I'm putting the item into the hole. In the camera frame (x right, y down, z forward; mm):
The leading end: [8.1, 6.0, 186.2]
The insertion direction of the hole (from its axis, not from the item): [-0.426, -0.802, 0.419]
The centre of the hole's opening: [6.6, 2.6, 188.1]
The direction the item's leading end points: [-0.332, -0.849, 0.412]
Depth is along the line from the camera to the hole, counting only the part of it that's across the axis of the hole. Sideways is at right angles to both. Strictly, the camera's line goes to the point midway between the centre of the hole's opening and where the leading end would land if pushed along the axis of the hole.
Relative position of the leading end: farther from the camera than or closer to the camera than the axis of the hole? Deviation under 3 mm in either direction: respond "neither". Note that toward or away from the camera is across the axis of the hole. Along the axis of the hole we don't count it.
neither

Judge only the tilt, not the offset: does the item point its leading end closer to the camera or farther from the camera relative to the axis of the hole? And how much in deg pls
0°

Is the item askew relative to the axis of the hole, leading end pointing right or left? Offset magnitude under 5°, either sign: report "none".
Right
